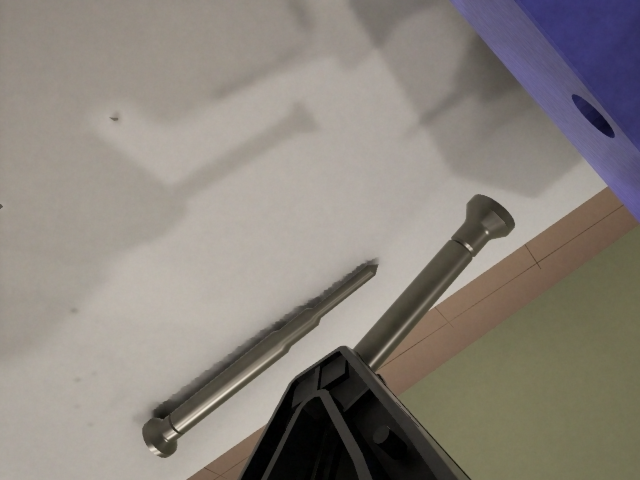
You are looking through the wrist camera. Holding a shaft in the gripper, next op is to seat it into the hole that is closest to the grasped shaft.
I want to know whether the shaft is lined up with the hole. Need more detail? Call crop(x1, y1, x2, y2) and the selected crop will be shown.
crop(300, 0, 640, 340)
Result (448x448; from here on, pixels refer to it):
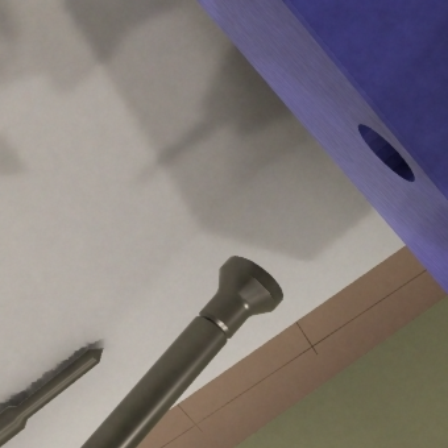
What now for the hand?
Tilt the shaft's back end 8 degrees toward the top of the picture and 24 degrees to the far side, pivoting on its leading end. Move the shaft 1.8 mm toward the top of the picture and 2.9 mm to the far side. Then guide it straight in.
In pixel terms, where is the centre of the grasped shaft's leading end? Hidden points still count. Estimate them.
(256, 277)
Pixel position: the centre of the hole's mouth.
(385, 153)
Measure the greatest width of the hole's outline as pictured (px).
79 px
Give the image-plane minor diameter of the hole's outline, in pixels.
18 px
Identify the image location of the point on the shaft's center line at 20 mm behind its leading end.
(172, 374)
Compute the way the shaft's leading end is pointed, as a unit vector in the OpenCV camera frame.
[0.67, -0.72, 0.16]
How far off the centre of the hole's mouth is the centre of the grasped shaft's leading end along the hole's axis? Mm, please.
25.3 mm
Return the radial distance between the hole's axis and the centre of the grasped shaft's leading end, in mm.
3.5 mm
